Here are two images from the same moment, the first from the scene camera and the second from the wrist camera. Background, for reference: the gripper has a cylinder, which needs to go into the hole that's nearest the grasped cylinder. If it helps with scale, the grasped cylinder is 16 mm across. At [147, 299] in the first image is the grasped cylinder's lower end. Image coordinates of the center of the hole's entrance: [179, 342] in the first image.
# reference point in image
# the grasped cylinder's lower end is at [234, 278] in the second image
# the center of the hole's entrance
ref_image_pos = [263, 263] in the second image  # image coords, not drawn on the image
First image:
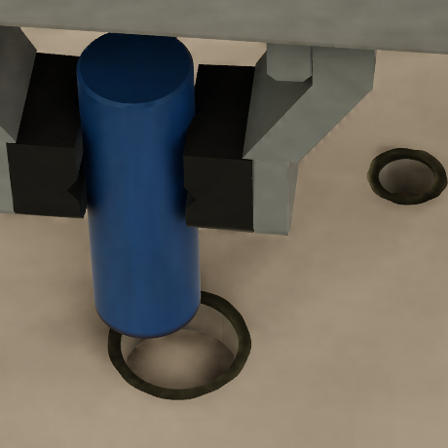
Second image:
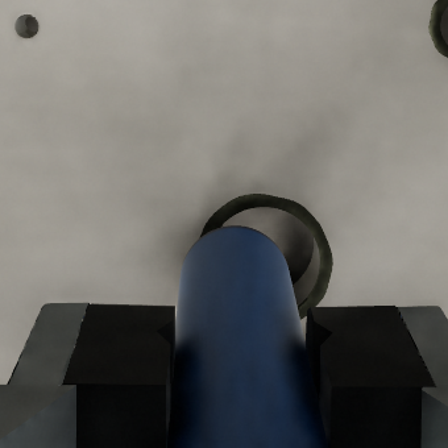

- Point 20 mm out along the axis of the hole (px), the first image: [175, 255]
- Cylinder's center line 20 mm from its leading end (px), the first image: [142, 209]
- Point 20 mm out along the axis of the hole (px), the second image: [274, 333]
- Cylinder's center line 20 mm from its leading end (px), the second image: [239, 356]
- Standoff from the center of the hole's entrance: 7.9 mm
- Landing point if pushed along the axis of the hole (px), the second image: [233, 254]
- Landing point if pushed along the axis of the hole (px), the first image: [149, 333]
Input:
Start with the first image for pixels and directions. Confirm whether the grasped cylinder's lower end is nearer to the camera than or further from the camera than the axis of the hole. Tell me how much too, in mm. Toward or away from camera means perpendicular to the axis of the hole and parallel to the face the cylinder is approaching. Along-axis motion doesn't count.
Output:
2.1 mm further
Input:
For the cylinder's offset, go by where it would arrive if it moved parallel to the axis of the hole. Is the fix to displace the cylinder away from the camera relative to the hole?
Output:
No
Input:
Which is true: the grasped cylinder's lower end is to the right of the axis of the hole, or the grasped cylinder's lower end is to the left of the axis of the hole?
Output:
Left
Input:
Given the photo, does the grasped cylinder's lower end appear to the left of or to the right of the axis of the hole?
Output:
Left
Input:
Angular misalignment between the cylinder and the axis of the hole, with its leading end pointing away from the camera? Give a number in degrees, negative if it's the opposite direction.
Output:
-1
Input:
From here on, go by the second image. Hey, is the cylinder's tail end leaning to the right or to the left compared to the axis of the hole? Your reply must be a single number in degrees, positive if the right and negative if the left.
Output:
0
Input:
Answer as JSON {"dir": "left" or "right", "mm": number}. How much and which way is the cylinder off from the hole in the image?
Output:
{"dir": "left", "mm": 4.6}
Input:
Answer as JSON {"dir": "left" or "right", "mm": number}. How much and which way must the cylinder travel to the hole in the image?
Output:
{"dir": "right", "mm": 4.6}
